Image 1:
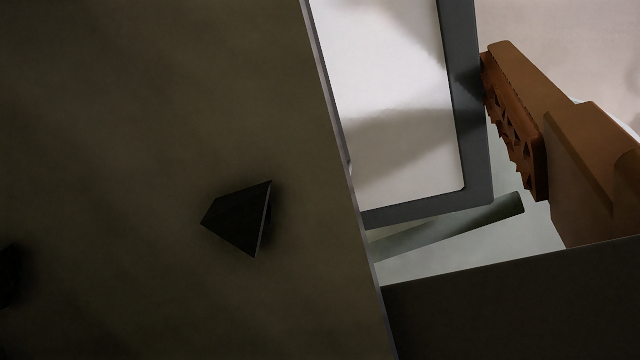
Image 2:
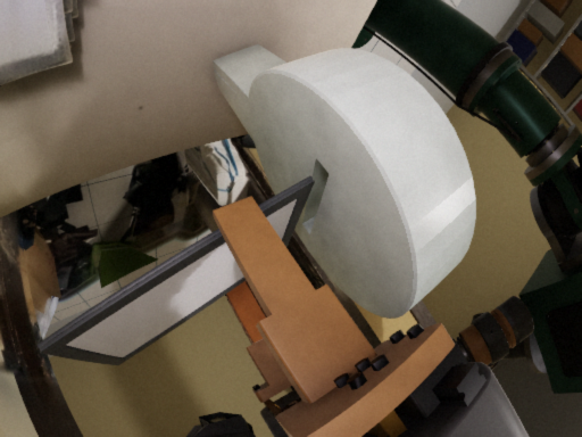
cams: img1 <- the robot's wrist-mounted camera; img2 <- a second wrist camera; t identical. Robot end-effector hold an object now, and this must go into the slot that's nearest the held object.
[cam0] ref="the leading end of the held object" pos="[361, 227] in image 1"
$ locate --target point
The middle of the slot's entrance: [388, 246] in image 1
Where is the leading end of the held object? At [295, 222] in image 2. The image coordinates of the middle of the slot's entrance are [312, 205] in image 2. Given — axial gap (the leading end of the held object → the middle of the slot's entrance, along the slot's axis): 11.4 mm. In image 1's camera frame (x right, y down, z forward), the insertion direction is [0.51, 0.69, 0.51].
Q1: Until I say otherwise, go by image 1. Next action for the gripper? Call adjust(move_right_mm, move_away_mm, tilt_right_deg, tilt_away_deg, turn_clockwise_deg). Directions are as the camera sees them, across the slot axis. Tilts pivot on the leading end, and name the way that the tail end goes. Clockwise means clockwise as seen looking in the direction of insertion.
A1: adjust(2.9, 1.1, -10, 12, 3)
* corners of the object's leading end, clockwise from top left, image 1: [242, 248], [489, 195], [492, 204], [242, 257]
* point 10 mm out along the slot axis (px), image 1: [371, 222]
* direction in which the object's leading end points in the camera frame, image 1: [0.28, 0.68, 0.68]
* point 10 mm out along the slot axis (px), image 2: [295, 215]
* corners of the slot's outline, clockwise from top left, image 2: [316, 157], [329, 174], [309, 234], [302, 223]
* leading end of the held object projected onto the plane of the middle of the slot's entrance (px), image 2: [314, 210]
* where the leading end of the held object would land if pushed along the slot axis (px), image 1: [381, 255]
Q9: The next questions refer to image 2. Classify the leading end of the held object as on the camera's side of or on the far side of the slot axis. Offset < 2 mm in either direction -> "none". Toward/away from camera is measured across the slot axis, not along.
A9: none
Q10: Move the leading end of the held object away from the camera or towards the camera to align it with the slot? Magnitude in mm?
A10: 1.5 mm towards
